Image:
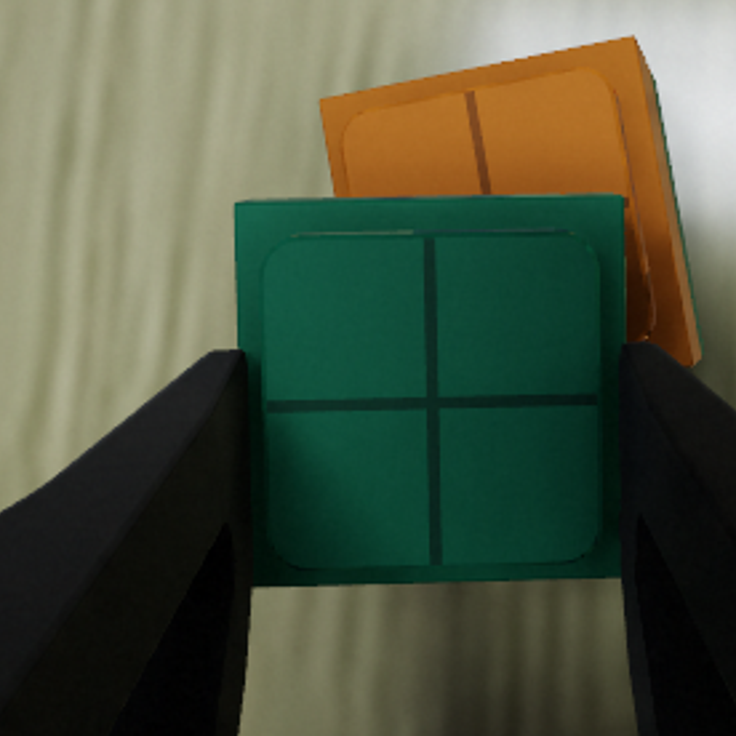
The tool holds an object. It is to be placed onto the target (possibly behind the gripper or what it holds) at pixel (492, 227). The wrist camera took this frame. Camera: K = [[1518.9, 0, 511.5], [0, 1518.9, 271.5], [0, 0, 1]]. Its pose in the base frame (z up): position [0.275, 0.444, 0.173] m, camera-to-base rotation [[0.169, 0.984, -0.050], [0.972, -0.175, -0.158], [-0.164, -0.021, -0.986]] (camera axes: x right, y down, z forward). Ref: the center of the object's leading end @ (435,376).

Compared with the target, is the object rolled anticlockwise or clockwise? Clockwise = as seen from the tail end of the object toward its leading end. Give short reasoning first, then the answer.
Across its leading end, its midline runs from (253,380) to (614,372)
Matched to the target, that would run from (256,409) to (612,343)
So it's rolled about 9° clockwise
Answer: Clockwise
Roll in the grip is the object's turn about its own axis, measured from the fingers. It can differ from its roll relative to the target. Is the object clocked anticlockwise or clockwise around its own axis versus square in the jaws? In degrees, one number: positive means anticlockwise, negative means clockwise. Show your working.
Across its leading end, its midline runs from (253,380) to (614,372)
Square in the fingers, that would run from (253,379) to (614,373)
So it's rolled about 0°
Answer: 0
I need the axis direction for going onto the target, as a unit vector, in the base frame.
[0.00, 0.00, -1.00]
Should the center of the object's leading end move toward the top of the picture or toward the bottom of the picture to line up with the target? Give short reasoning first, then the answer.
Leading end at (435,376), target at (492,227)
Gap along the axis ≈ 8.6 mm
Pushed straight on, it lands at (454,372)
Its miss has a component of 145.1 px toward the bottom of the picture
Scale that way ≈ 10.75 px/mm
Offset = 145.1 / 10.75 = 13.5 mm
Answer: Up
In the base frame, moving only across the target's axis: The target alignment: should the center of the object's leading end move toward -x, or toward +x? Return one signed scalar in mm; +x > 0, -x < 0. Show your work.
Move to the right ≈ 3.6 mm, along [0.17, 0.99, 0.00]
Move toward the bottom of the picture ≈ -13.5 mm, along [0.99, -0.17, 0.00]
x: 3.6 × 0.17 + -13.5 × 0.99 = -12.8 mm
Answer: -12.8
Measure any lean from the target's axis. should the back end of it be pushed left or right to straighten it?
left
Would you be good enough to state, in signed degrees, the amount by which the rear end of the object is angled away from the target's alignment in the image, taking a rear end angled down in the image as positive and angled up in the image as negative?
+6°
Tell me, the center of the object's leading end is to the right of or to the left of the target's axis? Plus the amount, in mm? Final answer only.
3.6 mm left
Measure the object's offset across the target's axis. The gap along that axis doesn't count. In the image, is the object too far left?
Yes
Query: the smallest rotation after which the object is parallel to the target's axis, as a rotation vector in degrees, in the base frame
[11, -7, 0]
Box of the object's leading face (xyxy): [248, 192, 617, 559]
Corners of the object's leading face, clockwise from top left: (248,198), (612,192), (617,549), (259,559)
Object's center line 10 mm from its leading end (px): (433,394)
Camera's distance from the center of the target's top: 14.1 cm
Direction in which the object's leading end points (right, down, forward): [-0.04, -0.07, 1.00]
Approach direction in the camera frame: [0.16, 0.02, 0.99]
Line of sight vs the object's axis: 8°
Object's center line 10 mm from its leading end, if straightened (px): (408,382)
